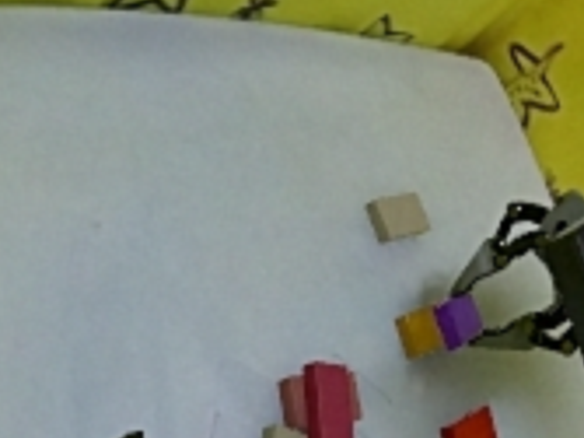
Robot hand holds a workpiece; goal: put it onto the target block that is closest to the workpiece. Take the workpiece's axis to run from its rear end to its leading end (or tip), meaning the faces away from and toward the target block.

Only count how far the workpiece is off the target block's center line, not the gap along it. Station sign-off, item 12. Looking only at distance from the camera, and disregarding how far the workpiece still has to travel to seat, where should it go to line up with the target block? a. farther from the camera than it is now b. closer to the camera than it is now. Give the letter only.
a
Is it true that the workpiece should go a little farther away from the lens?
Yes
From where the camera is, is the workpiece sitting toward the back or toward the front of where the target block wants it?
front
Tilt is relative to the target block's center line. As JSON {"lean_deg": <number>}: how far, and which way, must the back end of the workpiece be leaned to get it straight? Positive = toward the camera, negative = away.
{"lean_deg": 12}
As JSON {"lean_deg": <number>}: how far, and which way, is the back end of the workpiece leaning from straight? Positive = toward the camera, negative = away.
{"lean_deg": -12}
